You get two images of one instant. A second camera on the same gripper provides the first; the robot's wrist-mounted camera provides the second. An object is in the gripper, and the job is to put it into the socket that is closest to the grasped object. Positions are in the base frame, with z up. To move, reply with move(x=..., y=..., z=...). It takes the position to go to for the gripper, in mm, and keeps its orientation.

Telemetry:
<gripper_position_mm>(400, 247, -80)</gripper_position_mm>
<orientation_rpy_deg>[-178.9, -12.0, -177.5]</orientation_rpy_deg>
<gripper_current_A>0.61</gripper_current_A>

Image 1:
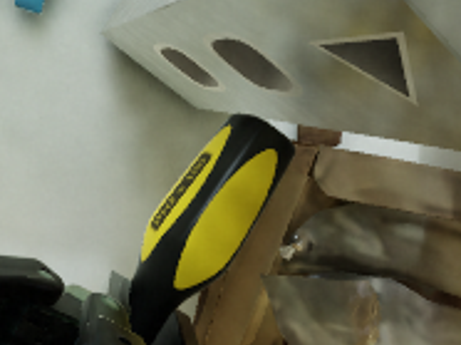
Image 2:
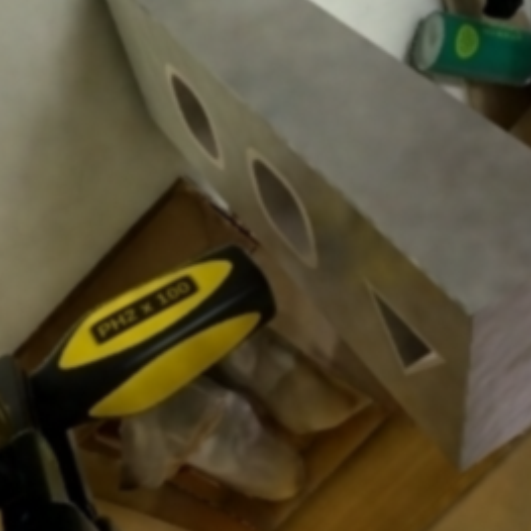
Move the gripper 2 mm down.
move(x=400, y=247, z=-82)
